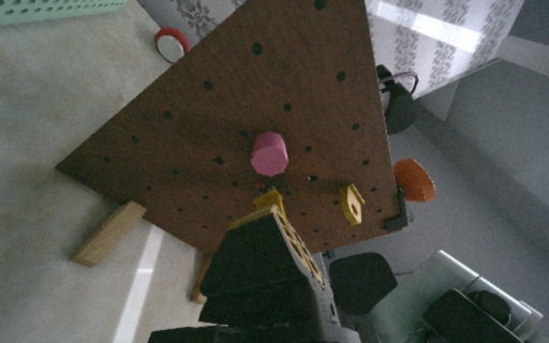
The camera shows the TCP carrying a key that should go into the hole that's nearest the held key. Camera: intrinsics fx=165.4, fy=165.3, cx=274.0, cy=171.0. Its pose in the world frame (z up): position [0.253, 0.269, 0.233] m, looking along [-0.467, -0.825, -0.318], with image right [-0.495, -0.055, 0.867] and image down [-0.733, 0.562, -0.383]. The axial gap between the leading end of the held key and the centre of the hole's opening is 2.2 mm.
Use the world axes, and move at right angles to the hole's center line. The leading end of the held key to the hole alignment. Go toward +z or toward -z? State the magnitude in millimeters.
5 mm -z
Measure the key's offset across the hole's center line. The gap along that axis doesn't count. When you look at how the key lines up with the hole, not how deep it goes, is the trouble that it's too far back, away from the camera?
No
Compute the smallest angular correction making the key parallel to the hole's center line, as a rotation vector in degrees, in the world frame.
[-8, -1, -2]
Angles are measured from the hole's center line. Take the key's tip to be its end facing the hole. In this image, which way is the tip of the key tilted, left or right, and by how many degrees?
Left, 7 degrees
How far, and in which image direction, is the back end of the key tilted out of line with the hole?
7° to the right
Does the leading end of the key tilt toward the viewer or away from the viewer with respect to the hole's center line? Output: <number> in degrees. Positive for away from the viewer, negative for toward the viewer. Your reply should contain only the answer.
3
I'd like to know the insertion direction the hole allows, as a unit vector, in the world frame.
[0.09, -1.00, -0.02]
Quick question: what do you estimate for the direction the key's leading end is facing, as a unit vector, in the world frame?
[0.12, -0.98, -0.15]
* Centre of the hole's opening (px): x=262, y=188
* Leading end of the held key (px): x=266, y=188
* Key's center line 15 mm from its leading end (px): x=267, y=198
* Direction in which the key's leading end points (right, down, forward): [-0.14, -0.58, 0.80]
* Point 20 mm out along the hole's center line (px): x=261, y=203
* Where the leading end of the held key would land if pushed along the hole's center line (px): x=266, y=186
